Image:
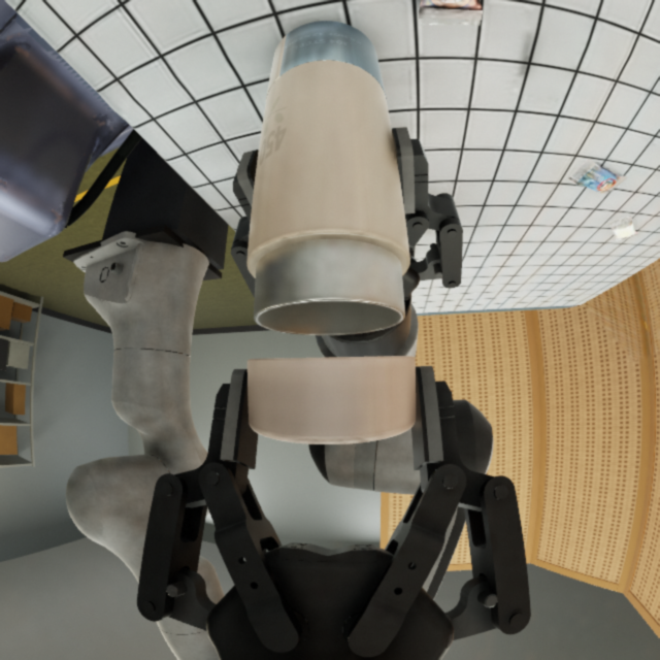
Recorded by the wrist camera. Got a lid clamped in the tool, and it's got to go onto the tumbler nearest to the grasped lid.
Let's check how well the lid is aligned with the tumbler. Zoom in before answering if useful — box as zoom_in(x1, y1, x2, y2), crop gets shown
zoom_in(200, 210, 480, 490)
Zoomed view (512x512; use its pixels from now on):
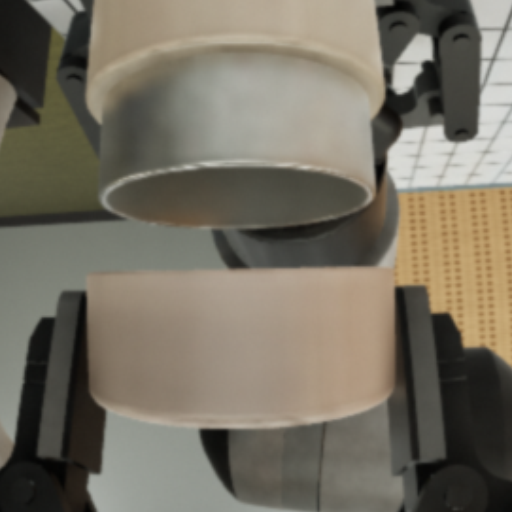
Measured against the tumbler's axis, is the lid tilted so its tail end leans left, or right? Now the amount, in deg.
Right, 0.1°
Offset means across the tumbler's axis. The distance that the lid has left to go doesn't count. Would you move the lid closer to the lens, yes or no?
Yes
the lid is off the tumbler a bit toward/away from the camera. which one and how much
away, 5.9 mm
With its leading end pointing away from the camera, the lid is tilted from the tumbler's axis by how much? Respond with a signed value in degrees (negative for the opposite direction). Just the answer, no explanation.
-6.3
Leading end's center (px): (240, 270)
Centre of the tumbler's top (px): (237, 204)
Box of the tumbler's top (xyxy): [98, 164, 377, 230]
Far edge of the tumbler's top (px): (237, 230)
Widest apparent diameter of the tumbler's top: 279 px
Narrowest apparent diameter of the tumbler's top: 65 px
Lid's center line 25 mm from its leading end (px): (242, 388)
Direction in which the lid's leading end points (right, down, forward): [-0.02, -1.00, 0.09]
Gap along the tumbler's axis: 12.9 mm
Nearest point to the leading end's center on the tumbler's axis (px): (238, 267)
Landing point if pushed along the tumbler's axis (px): (239, 210)
